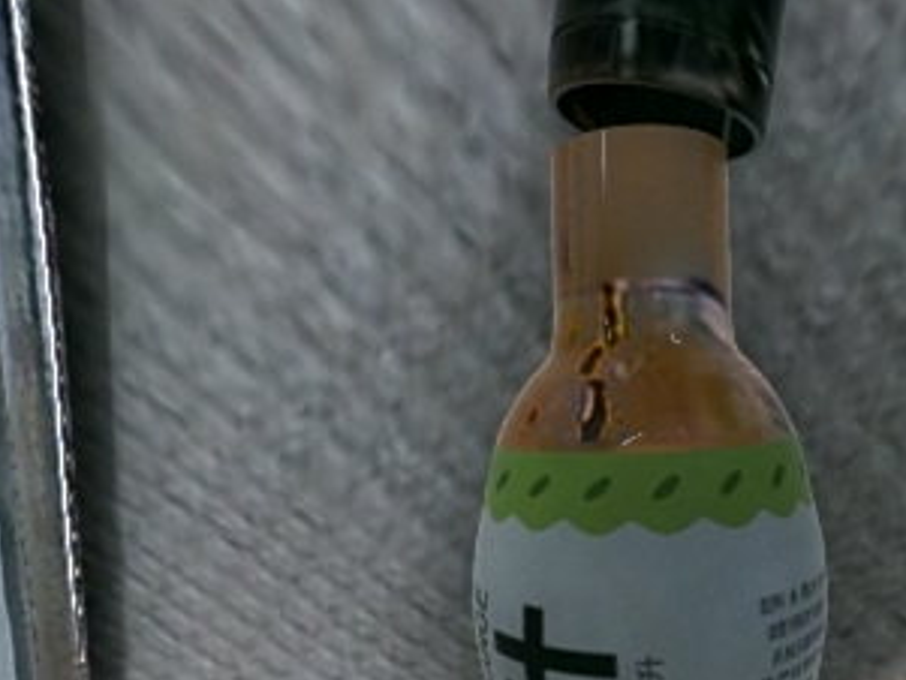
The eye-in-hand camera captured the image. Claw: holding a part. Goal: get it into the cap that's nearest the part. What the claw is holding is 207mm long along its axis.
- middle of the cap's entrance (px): [656, 127]
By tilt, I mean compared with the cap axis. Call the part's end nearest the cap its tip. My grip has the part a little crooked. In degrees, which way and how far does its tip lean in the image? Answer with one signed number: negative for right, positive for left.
10°
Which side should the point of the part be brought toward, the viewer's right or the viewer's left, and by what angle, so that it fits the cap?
The viewer's right, 10°
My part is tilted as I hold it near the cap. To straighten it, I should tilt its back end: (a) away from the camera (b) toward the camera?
a
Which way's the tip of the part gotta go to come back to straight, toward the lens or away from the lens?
Toward
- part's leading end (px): [638, 159]
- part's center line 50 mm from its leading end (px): [647, 504]
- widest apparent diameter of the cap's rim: 202 px
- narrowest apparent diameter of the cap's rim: 68 px
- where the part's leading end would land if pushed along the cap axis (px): [641, 129]
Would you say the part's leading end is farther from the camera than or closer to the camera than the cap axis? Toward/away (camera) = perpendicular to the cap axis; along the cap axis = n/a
farther
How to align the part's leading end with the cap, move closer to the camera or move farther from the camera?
closer
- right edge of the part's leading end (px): [726, 156]
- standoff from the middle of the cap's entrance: 3.3 mm
